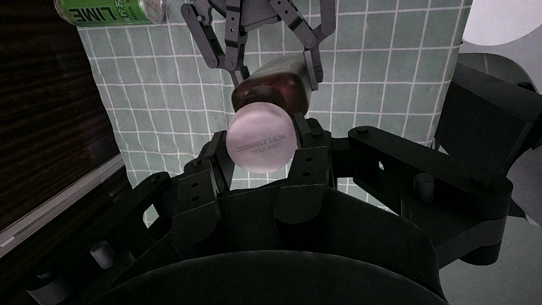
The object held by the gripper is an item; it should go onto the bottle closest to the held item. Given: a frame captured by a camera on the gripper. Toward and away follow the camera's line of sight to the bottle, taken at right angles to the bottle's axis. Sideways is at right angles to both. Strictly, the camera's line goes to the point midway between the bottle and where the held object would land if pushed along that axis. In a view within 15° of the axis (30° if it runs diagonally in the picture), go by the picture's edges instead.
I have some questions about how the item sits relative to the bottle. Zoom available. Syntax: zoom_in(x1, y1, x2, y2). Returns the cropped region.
zoom_in(220, 70, 330, 180)
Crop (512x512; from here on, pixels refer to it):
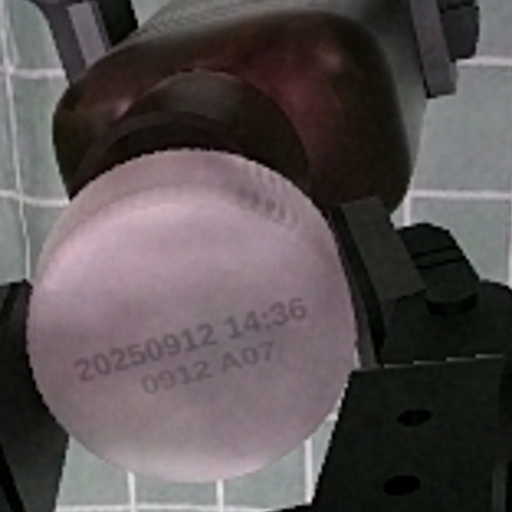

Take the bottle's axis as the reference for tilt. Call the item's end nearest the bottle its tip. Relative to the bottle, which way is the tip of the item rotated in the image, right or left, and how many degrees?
Left, 13 degrees

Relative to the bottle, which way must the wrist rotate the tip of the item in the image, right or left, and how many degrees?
Right, 13 degrees
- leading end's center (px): (191, 297)
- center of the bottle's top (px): (178, 224)
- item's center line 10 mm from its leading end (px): (192, 331)
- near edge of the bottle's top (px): (235, 129)
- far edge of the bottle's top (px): (127, 310)
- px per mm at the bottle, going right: 6.7
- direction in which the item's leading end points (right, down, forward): [-0.05, -0.49, 0.87]
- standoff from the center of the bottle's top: 22.4 mm
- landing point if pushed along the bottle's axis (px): (224, 237)
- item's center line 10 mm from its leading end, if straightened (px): (173, 329)
